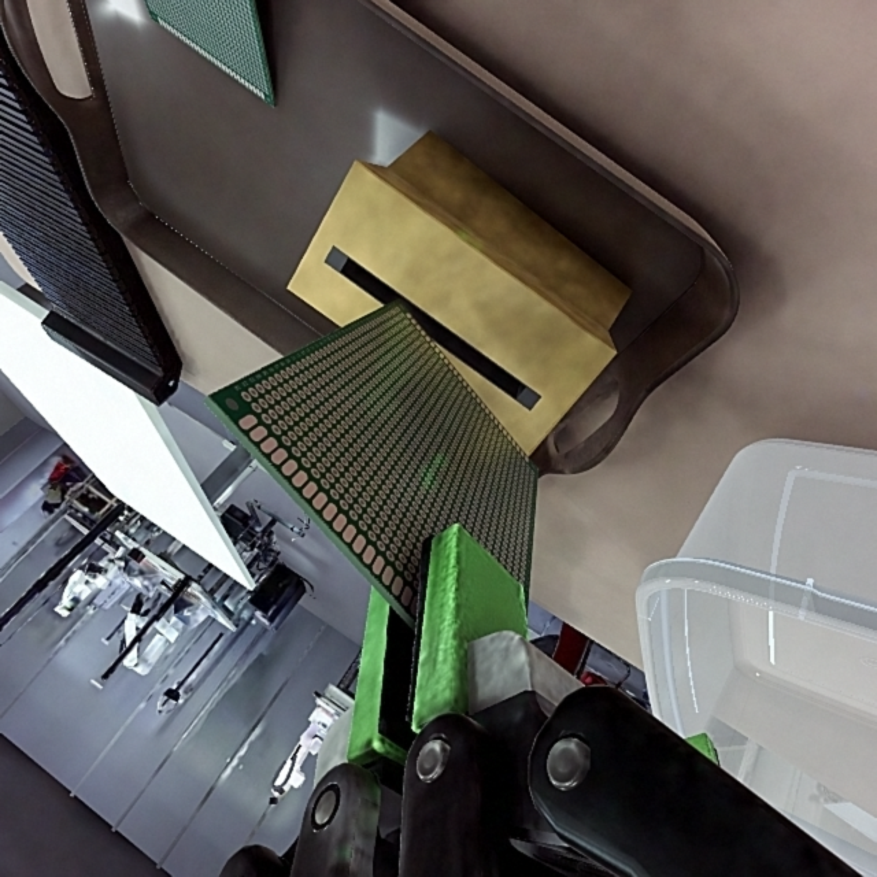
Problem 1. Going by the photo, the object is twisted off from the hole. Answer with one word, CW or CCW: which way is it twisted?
CW
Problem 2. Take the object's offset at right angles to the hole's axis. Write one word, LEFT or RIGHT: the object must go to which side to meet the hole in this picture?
LEFT
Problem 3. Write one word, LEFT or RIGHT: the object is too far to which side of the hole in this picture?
RIGHT
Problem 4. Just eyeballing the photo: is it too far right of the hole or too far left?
It's too far right.
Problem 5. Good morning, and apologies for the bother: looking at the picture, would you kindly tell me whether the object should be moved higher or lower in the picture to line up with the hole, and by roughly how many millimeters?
Higher, by 16.0 mm
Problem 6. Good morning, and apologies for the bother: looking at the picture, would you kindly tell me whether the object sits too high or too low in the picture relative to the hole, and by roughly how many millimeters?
Too low, by 16.0 mm
